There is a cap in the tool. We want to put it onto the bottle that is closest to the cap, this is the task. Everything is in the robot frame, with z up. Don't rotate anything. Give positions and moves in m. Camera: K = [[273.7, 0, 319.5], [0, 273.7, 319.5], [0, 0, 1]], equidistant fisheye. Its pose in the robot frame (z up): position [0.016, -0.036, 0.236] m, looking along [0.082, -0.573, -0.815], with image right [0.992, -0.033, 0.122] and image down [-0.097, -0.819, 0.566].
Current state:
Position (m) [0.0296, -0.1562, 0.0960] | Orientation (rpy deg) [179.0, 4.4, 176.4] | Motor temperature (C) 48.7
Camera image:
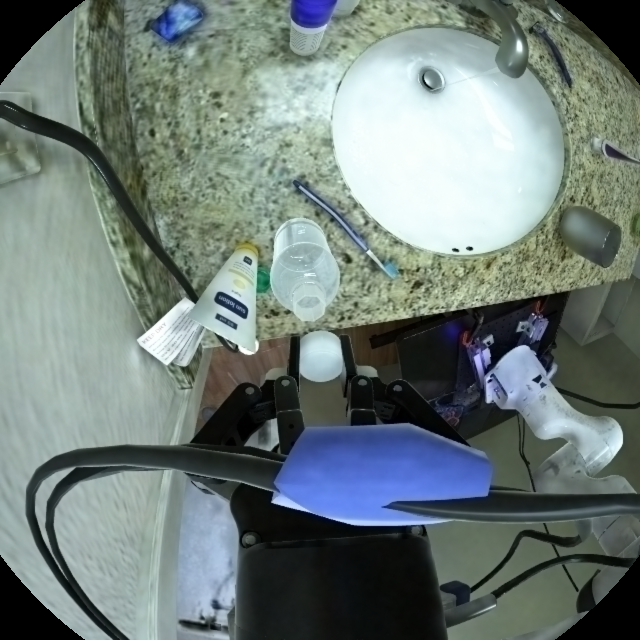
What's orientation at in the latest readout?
[179.0, 4.4, 176.4]

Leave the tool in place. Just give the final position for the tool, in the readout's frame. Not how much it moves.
[0.0296, -0.1562, 0.0960]
